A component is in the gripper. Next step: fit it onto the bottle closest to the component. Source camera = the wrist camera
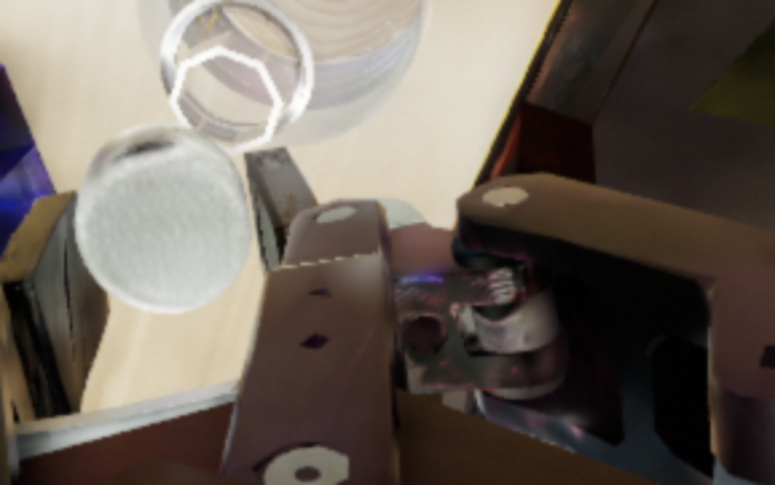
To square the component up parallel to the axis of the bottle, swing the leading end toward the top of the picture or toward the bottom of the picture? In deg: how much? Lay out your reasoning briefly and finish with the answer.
Leading end at (163, 206)
10 mm back along its center line: (161, 226)
If it were straight, that would be at (142, 238)
The difference has a component of 12.4 px toward the top of the picture
At about 5.9 px/mm, that's 12.4 / 5.9 = 2.1 mm
Its rear end leans asin(2.1 / 10) = 12° that way, so its leading end points toward the bottom of the picture
=> up, 12°
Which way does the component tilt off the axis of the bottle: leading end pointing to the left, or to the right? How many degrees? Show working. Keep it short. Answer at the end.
Leading end at (163, 206)
10 mm back along its center line: (161, 226)
If it were straight, that would be at (142, 238)
The difference has a component of 18.0 px to the right
At about 6.59 px/mm, that's 18.0 / 6.59 = 2.7 mm
Its rear end leans asin(2.7 / 10) = 16° that way, so its leading end points to the left
=> left, 16°
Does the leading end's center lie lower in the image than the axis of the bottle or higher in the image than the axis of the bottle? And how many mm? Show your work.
Leading end at (163, 206), bottle at (225, 102)
Gap along the axis ≈ 36.6 mm
Pushed straight on, it lands at (225, 111)
Its miss has a component of 9.2 px toward the bottom of the picture
Scale that way ≈ 5.06 px/mm
Offset = 9.2 / 5.06 = 1.8 mm
=> lower, 1.8 mm
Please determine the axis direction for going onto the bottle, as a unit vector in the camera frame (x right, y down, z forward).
[0.26, -0.51, 0.82]
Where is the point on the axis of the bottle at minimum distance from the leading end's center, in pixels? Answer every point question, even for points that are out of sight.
(163, 195)
